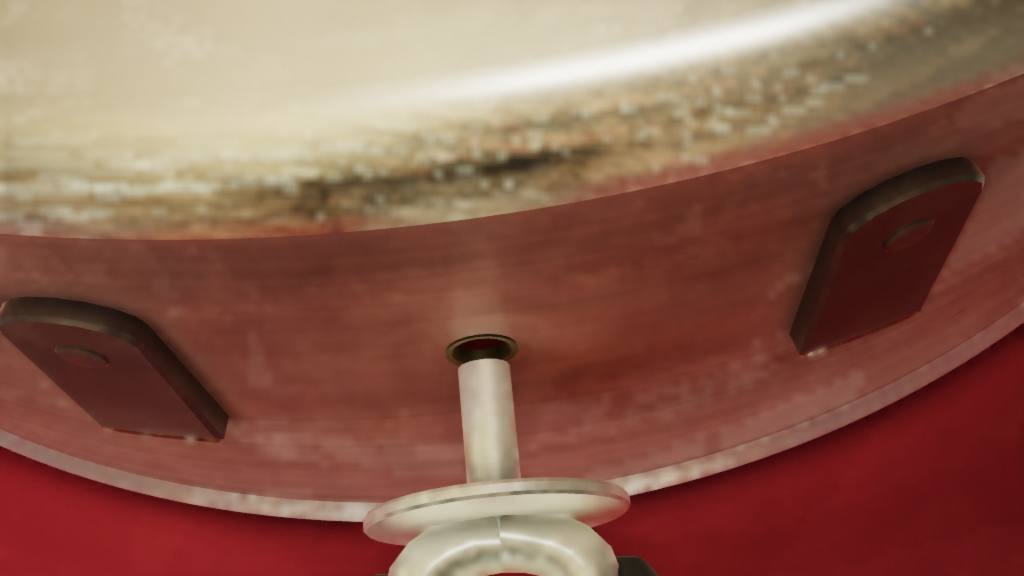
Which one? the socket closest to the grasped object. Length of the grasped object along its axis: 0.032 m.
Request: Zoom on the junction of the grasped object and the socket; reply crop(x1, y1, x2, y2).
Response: crop(280, 206, 650, 576)
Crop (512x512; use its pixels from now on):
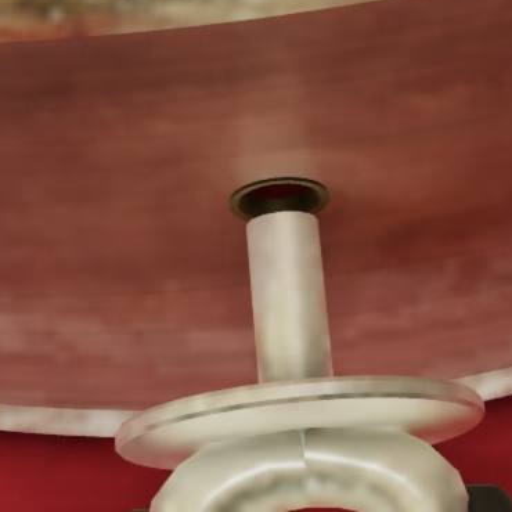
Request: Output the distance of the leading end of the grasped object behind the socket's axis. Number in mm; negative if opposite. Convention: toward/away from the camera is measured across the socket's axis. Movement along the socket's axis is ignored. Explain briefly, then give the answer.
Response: Leading end at [282, 223], socket at [279, 203]
Gap along the axis ≈ 1.6 mm
Pushed straight in, it lands at [280, 203]
Its miss has a component of 0.6 px away from the viewer
Scale that way ≈ 5.29 px/mm
Offset = 0.6 / 5.29 = 0.1 mm
=> 0.1
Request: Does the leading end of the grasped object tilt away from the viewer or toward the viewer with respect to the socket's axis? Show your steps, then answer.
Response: If it were straight, the grasped object would be seen about 66° from end-on
It's seen about 72° from end-on
Its rear end leans 72 - 66 = 6° away from the viewer, so its leading end points toward the viewer
=> Toward
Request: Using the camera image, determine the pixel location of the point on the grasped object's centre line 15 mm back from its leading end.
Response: [299, 415]
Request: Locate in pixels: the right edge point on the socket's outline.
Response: [319, 199]
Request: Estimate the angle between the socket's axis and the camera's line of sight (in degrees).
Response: 66°
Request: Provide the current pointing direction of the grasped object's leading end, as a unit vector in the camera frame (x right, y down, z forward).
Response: [-0.10, -0.92, 0.38]
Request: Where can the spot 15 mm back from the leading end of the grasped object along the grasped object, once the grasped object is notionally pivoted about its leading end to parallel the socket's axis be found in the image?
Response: [299, 410]
